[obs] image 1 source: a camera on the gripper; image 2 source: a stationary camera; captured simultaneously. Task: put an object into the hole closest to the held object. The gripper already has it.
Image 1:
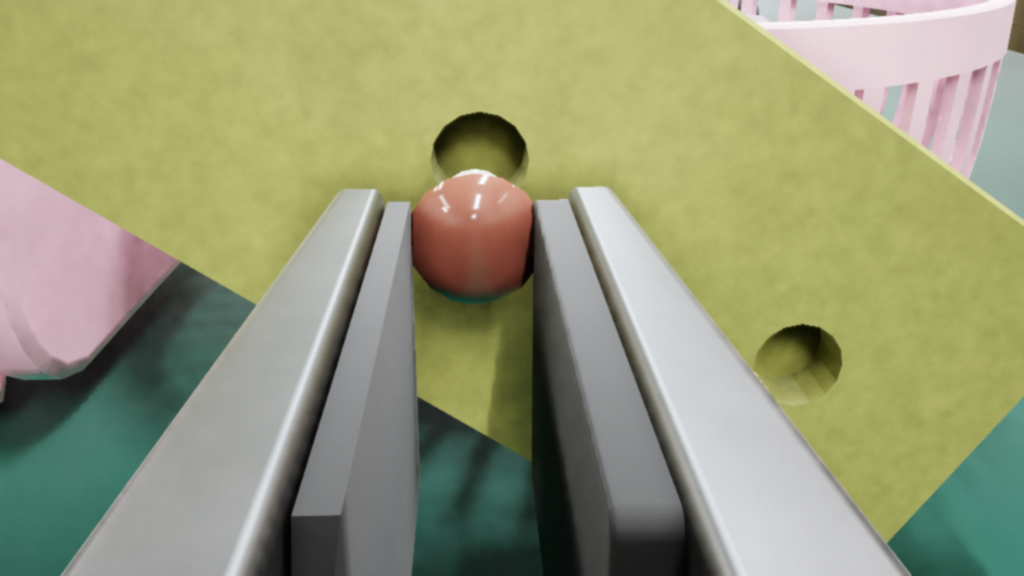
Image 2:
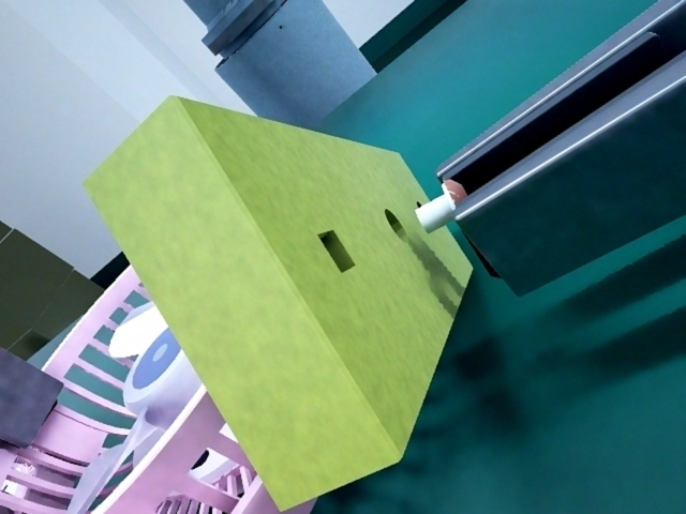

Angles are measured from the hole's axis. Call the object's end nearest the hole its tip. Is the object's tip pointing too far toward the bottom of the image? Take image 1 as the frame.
No
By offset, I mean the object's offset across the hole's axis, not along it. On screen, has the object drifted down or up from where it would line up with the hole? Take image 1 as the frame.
Down
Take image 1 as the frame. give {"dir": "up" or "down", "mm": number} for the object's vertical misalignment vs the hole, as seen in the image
{"dir": "down", "mm": 3}
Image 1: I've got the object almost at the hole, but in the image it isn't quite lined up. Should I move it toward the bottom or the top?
top
